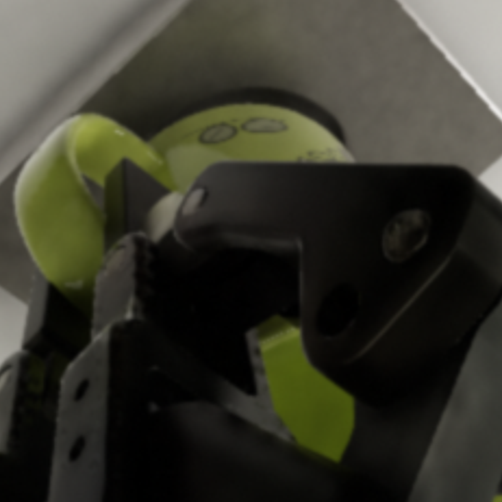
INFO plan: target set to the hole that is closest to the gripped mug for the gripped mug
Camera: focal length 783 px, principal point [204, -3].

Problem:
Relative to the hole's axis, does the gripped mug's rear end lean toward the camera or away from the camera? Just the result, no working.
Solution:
toward

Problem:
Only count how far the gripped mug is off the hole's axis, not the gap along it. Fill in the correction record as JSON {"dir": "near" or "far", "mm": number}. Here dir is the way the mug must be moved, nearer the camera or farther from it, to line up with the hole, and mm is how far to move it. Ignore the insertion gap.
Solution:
{"dir": "far", "mm": 8.7}

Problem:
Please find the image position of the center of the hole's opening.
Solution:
[241, 201]

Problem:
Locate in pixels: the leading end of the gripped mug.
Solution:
[235, 227]

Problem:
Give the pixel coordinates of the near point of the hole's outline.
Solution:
[198, 98]

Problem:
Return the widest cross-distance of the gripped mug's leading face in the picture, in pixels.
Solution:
269

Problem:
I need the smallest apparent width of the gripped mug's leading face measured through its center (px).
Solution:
229

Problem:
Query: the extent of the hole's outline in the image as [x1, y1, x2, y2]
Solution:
[115, 86, 358, 304]

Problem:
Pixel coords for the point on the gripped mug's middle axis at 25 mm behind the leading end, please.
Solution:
[255, 276]

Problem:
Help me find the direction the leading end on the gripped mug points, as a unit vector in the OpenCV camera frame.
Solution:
[-0.18, -0.28, 0.94]

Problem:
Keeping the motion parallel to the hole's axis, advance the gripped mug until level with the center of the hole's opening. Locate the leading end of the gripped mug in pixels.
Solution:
[219, 187]
